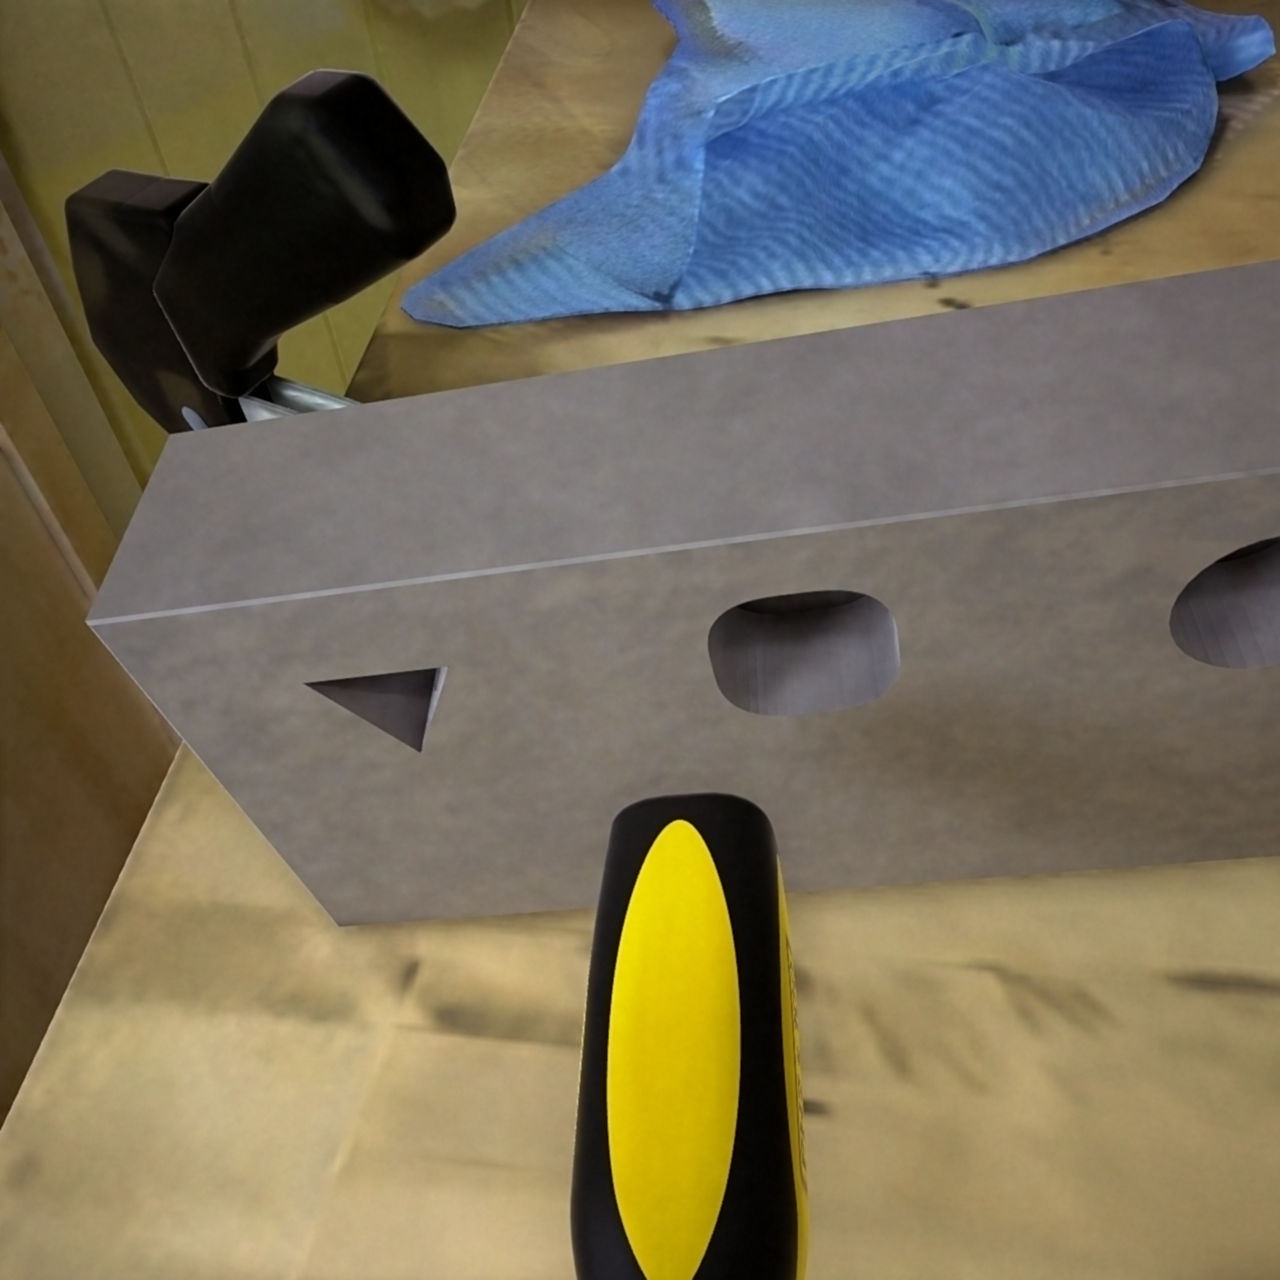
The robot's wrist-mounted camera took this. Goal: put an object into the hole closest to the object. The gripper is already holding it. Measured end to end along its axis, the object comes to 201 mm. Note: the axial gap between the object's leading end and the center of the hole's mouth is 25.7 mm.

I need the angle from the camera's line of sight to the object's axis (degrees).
61
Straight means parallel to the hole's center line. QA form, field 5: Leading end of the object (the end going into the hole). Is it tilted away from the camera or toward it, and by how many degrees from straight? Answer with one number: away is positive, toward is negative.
-4°
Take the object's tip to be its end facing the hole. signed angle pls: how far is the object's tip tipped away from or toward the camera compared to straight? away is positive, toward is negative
-4°
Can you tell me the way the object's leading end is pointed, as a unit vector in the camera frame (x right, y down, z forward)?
[0.04, -0.79, 0.61]
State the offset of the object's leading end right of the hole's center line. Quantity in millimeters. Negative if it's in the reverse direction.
-17
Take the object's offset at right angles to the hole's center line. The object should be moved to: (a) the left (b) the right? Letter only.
b
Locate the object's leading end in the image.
(695, 820)
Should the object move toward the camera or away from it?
toward
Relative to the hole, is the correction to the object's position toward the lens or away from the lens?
Toward the lens
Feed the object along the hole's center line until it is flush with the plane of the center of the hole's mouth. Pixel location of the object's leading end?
(695, 679)
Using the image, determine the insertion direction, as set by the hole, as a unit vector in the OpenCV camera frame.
[0.03, -0.75, 0.66]
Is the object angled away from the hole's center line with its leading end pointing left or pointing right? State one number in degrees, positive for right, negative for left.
1
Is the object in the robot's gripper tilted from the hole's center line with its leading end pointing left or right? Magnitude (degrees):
1° right
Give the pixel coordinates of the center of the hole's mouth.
(804, 656)
